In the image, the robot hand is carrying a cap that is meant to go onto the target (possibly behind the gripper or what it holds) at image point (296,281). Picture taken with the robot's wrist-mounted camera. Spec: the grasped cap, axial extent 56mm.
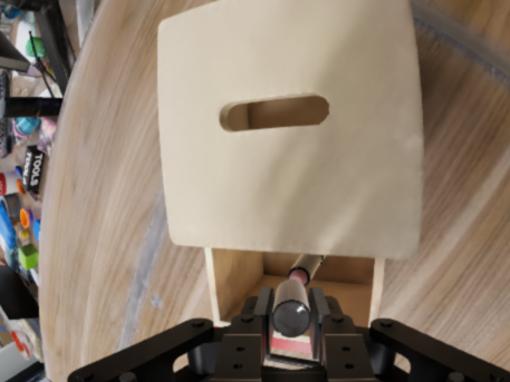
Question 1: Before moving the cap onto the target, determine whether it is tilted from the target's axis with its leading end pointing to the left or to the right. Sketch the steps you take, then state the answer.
Leading end at (290, 293)
50 mm back along its center line: (291, 315)
If it were straight, that would be at (261, 337)
The difference has a component of 28.3 px to the right
At about 2.01 px/mm, that's 28.3 / 2.01 = 14.1 mm
Its tail end leans asin(14.1 / 50) = 16° that way, so its leading end points to the left
So: Left

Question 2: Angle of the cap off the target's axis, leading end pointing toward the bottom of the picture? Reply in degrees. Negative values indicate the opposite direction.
+15

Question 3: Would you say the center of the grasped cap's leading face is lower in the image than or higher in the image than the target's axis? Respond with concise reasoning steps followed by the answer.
Leading end at (290, 293), target at (296, 281)
Gap along the axis ≈ 12.5 mm
Pushed straight on, it lands at (296, 285)
Its miss has a component of 3.9 px toward the bottom of the picture
Scale that way ≈ 1.35 px/mm
Offset = 3.9 / 1.35 = 2.9 mm
So: Lower

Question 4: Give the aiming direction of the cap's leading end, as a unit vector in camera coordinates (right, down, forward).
[0.04, 0.00, 1.00]

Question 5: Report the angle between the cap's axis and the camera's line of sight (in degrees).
12

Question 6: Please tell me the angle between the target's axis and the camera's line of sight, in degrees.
29

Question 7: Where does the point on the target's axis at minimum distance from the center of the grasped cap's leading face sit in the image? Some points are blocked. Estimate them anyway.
(290, 289)
